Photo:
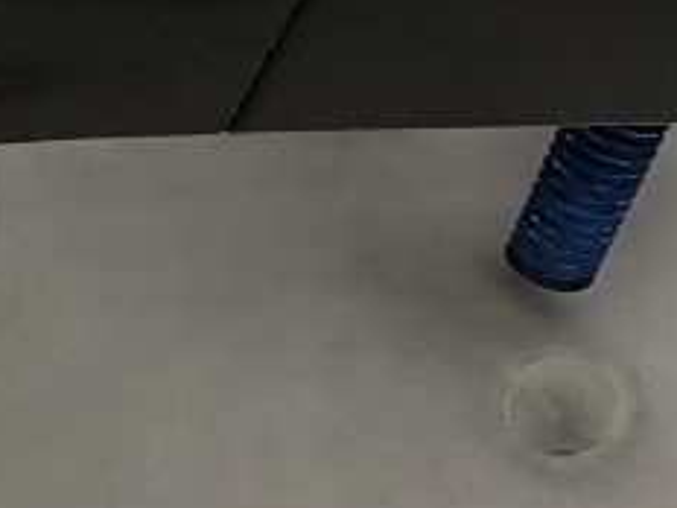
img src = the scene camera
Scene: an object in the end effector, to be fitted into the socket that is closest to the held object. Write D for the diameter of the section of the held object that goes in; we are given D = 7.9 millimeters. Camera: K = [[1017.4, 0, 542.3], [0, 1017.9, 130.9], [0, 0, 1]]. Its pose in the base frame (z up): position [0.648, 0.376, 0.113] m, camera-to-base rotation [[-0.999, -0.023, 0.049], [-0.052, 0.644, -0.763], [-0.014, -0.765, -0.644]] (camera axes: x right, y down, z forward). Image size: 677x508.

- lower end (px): [549, 263]
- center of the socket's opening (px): [561, 404]
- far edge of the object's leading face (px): [545, 236]
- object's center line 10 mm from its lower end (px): [595, 165]
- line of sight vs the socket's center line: 35°
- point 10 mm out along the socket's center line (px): [560, 323]
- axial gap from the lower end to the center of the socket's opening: 0.006 m
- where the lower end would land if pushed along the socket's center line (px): [550, 308]
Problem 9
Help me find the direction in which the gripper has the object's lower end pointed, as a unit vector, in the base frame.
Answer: [0.36, 0.23, -0.90]
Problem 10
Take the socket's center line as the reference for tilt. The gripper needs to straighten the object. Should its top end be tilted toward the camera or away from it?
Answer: toward
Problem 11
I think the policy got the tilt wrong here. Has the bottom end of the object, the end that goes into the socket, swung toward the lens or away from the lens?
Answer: toward
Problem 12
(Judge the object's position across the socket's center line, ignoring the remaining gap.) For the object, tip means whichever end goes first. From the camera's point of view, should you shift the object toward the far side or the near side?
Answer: The near side
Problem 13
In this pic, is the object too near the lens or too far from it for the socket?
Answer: Too far
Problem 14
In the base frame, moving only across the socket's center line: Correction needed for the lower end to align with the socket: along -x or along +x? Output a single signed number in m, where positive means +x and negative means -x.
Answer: -0.001
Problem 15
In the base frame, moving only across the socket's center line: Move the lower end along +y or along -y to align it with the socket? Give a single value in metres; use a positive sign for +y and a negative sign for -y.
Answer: 0.010
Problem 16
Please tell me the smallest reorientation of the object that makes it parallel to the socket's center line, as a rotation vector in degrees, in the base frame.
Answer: [-14, 21, 0]
